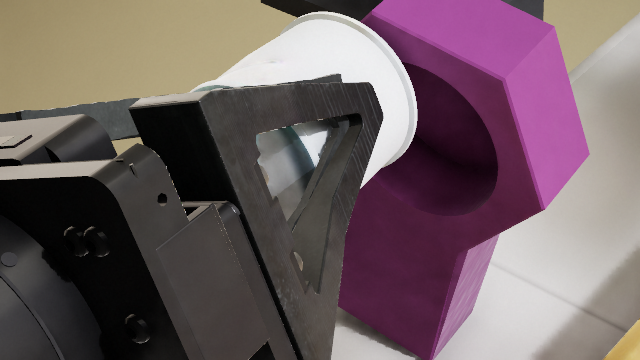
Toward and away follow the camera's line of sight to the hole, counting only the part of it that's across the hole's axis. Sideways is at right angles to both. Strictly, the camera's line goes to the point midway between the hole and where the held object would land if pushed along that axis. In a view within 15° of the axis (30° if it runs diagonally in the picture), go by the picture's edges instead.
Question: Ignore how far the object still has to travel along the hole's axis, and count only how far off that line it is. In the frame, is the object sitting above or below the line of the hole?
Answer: Above
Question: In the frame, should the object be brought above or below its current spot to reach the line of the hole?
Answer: Below
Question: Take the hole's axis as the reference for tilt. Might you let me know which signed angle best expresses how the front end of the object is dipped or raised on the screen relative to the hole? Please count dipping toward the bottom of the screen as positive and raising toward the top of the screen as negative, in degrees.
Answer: +2.6°
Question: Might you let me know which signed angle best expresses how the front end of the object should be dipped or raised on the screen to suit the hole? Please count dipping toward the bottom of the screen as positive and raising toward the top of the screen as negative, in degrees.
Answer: -2.6°
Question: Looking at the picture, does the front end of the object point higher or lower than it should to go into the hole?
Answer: lower
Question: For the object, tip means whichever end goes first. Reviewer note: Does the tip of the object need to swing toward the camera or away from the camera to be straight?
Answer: The tip needs to swing 5.6° toward the camera.
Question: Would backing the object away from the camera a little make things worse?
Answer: Yes
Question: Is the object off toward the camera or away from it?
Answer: away
